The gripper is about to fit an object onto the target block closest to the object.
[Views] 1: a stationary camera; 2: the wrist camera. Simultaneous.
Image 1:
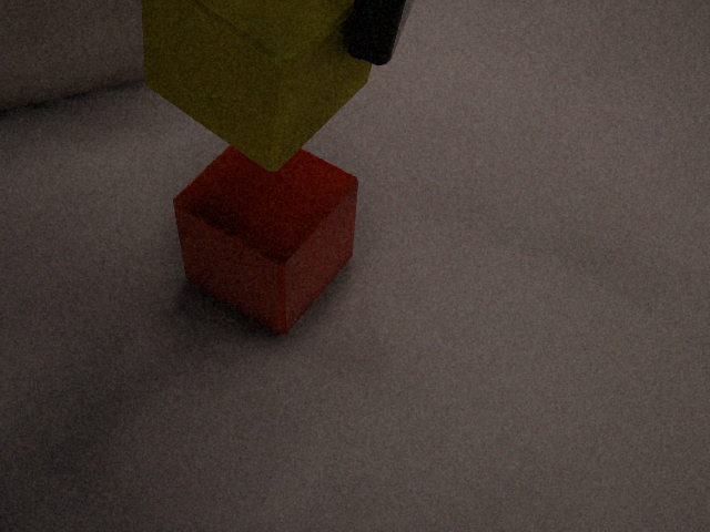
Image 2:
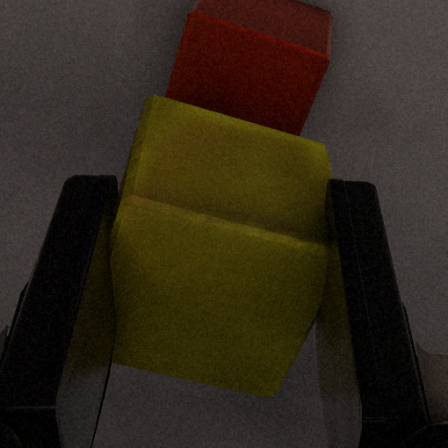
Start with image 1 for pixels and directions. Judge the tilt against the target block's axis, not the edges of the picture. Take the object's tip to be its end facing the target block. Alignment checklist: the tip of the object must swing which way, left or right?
right
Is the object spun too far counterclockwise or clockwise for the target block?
Clockwise
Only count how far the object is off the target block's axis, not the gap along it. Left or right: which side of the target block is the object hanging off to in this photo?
left
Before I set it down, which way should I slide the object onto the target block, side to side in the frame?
Right
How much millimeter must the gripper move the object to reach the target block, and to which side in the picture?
1 mm to the right
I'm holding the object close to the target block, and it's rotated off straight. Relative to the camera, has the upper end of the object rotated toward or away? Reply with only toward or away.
toward
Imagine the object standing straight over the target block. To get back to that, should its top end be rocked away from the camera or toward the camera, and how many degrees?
Away from the camera, 6 degrees.
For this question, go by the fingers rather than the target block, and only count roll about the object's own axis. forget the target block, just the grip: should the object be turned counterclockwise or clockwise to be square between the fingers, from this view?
counterclockwise
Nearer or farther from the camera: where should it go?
farther
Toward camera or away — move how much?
2 mm away from the camera.
